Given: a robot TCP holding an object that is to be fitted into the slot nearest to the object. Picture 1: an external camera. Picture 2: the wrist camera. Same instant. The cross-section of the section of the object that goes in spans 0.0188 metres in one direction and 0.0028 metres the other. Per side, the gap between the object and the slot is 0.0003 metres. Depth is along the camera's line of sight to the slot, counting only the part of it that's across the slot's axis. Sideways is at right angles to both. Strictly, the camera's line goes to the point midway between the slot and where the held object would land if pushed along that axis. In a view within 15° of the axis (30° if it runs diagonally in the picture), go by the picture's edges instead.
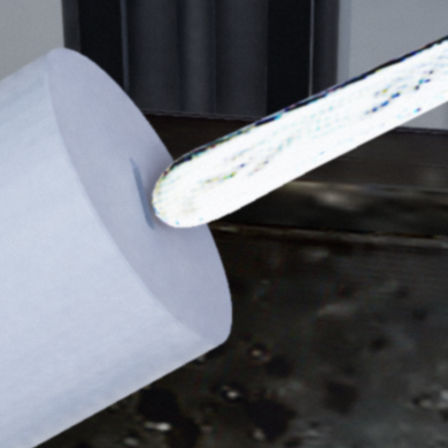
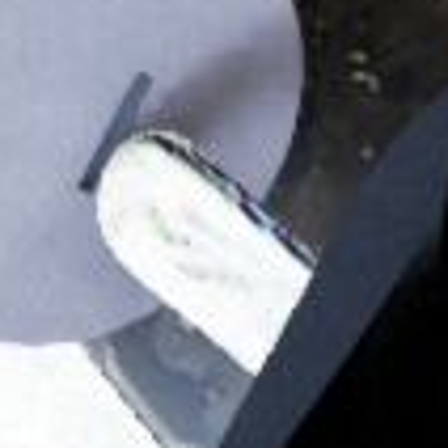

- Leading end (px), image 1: [153, 208]
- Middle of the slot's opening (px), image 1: [142, 193]
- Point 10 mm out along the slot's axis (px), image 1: [183, 170]
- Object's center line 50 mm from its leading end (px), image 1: [374, 104]
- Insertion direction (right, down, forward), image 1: [-0.82, 0.47, 0.32]
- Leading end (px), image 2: [111, 163]
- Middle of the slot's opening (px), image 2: [115, 132]
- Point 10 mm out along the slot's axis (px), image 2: [151, 161]
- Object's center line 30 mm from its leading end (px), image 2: [239, 274]
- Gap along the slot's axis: 1 mm
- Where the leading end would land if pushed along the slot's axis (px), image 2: [107, 159]
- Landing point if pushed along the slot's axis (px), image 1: [148, 211]
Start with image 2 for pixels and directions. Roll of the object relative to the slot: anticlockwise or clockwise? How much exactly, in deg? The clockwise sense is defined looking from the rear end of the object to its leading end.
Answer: 0°
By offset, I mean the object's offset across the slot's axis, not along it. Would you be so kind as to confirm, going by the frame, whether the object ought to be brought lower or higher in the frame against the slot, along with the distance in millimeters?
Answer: Higher, 4 mm
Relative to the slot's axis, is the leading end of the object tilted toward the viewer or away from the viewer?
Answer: Toward
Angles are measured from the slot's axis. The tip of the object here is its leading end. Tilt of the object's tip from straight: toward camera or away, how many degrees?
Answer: Toward, 5°
